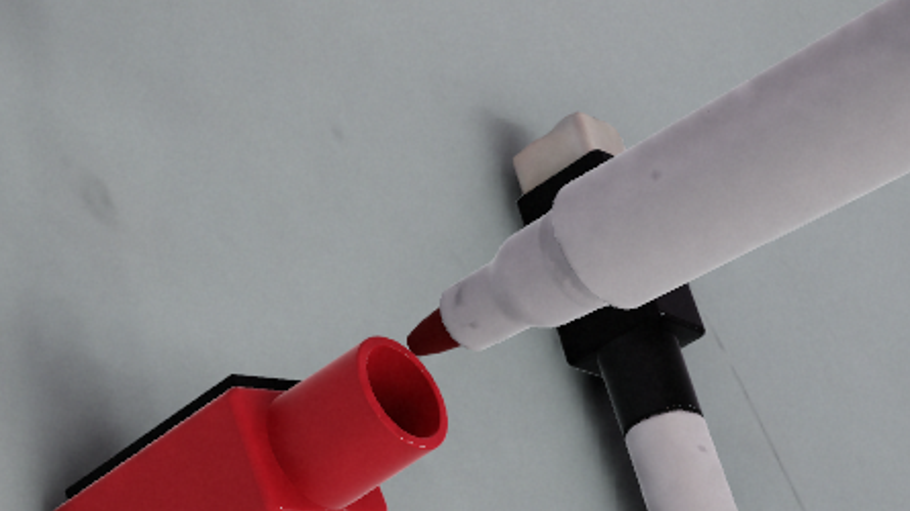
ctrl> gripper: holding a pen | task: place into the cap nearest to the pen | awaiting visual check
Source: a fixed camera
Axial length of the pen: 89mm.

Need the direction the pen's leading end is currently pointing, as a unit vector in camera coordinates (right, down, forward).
[-0.56, 0.50, 0.67]

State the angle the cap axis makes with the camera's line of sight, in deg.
58°

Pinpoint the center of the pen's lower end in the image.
(413, 346)

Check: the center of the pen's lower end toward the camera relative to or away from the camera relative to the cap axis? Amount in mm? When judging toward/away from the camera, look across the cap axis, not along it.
Toward, 0.3 mm

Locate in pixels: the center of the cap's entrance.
(403, 390)

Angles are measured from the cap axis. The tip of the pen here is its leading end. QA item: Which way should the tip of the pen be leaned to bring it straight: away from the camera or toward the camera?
The tip should be leaned 8° toward the camera.

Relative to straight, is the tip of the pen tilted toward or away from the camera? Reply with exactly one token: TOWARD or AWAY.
AWAY

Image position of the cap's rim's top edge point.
(374, 347)

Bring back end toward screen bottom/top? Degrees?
Toward screen top, 4°

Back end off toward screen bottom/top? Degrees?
Toward screen bottom, 4°

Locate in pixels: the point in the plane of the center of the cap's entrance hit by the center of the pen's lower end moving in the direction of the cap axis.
(384, 366)

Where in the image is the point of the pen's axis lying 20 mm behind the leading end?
(622, 234)

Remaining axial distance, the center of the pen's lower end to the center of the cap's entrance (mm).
3.1 mm

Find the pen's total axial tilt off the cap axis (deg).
9°
